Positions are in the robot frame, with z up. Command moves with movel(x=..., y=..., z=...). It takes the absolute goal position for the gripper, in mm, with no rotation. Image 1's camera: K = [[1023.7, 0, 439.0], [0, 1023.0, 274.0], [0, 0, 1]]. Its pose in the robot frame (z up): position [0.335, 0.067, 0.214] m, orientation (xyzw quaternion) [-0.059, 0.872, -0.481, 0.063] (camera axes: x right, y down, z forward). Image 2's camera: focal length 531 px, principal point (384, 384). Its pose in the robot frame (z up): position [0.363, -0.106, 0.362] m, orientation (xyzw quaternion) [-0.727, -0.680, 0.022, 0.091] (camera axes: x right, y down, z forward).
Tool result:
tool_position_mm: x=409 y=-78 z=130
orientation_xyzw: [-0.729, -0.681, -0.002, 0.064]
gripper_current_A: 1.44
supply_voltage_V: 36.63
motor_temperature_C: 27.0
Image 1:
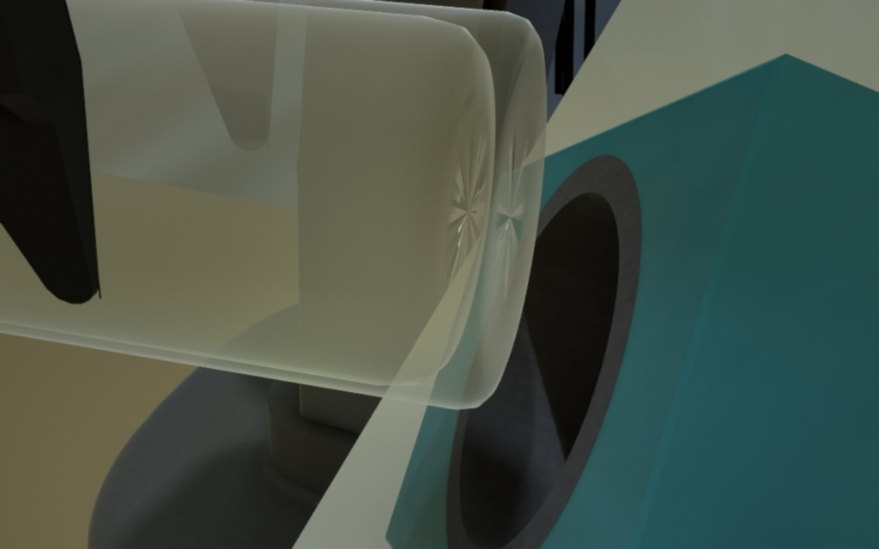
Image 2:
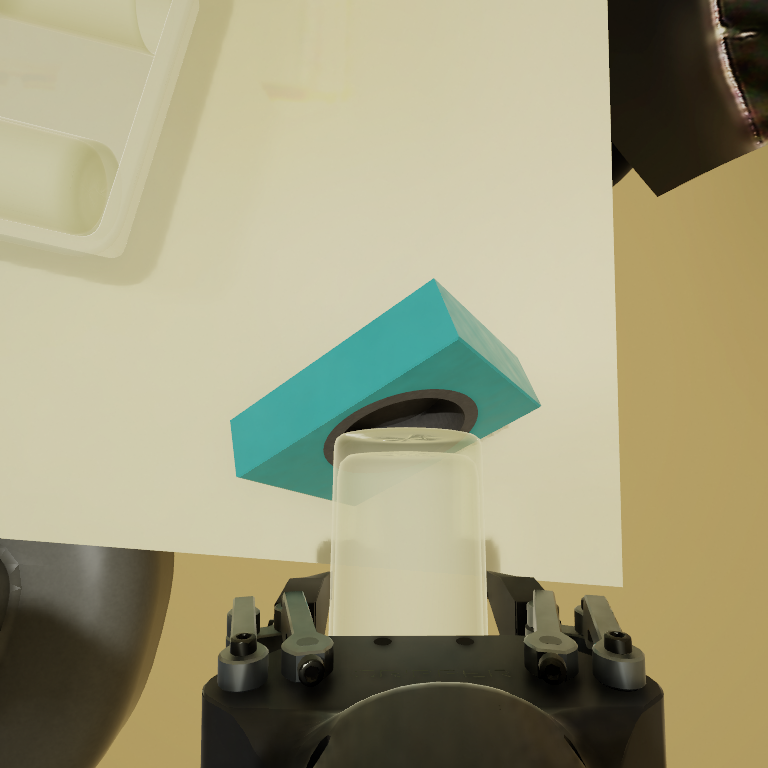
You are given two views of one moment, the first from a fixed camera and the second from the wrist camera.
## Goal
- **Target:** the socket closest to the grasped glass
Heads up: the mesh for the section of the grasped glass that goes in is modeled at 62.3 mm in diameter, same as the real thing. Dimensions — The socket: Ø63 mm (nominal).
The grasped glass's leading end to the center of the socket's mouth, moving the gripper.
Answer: movel(x=407, y=-77, z=102)

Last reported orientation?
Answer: [-0.729, -0.681, -0.002, 0.064]
